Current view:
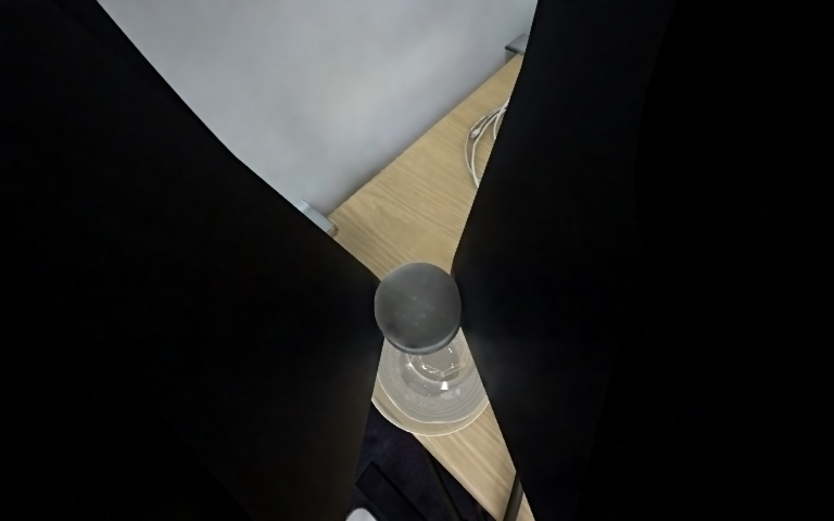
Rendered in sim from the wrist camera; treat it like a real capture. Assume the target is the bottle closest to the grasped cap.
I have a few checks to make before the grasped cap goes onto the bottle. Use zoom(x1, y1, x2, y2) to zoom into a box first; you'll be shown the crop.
zoom(330, 250, 500, 420)
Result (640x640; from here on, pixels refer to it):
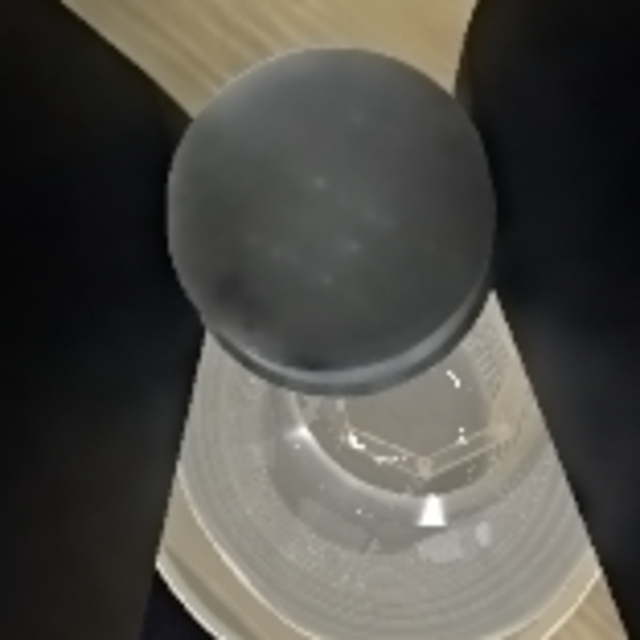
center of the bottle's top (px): [422, 347]
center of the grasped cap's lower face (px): [339, 228]
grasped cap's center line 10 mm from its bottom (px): [329, 200]
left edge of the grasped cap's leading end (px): [182, 232]
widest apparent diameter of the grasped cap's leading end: 320 px
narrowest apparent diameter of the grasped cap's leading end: 313 px
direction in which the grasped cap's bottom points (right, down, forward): [0.09, 0.41, 0.91]
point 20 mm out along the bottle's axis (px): [441, 317]
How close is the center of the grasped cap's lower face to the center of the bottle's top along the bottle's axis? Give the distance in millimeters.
Can't tell exactly when looking along the axis: probably 2 to 13 mm. A side view would help.
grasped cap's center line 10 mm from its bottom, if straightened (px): [337, 200]
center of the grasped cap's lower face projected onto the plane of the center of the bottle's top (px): [339, 244]
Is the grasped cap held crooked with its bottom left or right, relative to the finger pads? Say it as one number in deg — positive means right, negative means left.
0
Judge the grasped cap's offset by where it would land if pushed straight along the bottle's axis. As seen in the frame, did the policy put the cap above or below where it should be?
Above
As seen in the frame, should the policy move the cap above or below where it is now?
Below
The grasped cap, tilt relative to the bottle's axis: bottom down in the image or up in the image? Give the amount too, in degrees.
0 degrees
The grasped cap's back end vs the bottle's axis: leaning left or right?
left
